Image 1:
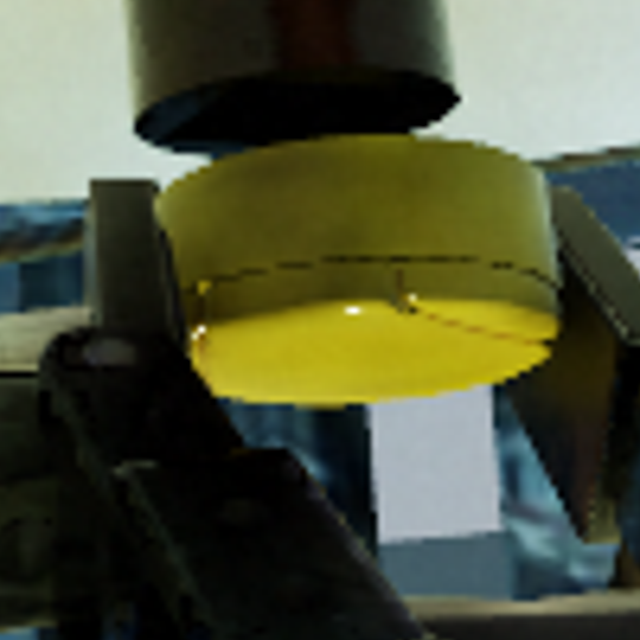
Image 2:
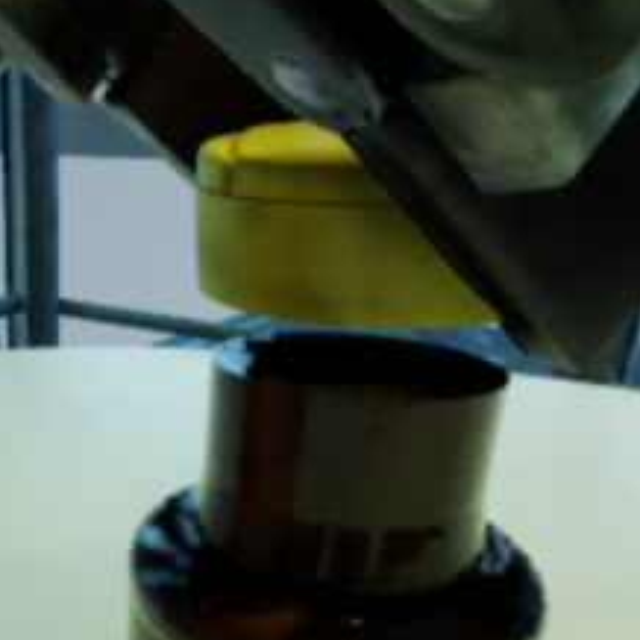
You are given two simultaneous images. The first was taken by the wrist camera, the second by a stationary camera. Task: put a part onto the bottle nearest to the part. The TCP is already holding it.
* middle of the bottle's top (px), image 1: (296, 116)
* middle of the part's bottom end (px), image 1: (349, 202)
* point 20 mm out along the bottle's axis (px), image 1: (315, 320)
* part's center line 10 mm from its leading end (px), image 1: (355, 300)
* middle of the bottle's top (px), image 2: (354, 360)
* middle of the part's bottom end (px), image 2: (366, 282)
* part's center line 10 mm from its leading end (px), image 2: (375, 192)
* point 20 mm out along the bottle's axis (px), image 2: (379, 170)
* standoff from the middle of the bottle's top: 8 mm
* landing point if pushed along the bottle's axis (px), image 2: (358, 347)
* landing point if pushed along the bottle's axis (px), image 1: (341, 128)
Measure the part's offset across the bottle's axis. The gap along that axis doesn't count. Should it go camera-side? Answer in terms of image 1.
Yes.
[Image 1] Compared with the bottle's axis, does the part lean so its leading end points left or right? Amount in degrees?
2 degrees right
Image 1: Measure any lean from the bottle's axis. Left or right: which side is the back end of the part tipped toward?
Left
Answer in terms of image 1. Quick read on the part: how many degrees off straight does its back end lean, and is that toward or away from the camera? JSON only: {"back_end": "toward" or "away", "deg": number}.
{"back_end": "toward", "deg": 5}
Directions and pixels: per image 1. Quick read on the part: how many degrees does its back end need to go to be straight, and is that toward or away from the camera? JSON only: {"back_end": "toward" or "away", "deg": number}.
{"back_end": "away", "deg": 5}
